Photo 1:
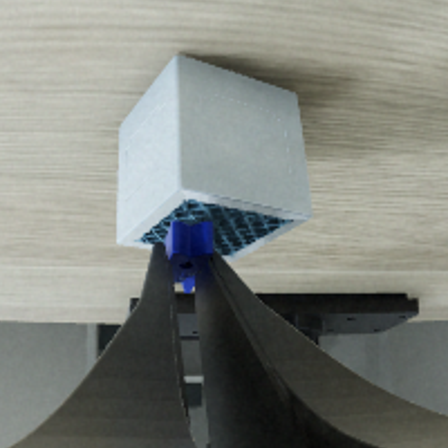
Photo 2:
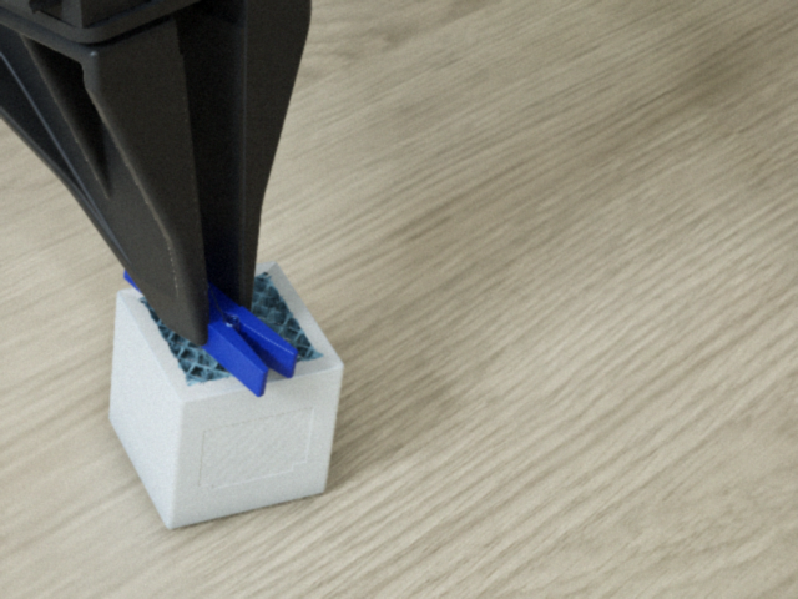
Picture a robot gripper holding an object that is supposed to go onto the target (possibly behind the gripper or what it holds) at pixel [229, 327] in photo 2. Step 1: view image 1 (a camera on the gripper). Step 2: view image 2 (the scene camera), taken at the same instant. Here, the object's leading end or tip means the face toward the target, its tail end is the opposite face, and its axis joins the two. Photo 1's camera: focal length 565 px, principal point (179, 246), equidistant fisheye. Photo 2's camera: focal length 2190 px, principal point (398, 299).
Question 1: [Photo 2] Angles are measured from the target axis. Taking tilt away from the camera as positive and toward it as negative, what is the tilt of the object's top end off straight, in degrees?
-4°
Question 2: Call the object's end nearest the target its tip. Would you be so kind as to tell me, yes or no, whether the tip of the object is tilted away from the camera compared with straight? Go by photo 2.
Yes
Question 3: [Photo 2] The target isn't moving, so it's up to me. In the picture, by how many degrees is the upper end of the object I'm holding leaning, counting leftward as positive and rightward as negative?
-3°
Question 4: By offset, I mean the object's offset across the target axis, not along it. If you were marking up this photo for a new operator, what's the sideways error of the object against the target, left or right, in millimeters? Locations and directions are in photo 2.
Left, 5.4 mm
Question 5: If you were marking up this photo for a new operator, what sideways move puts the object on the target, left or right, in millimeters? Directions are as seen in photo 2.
Right, 5.4 mm
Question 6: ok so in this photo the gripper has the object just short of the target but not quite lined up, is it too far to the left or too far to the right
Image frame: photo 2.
too far to the left
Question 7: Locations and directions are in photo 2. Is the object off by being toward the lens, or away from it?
Toward the lens, 6.3 mm.
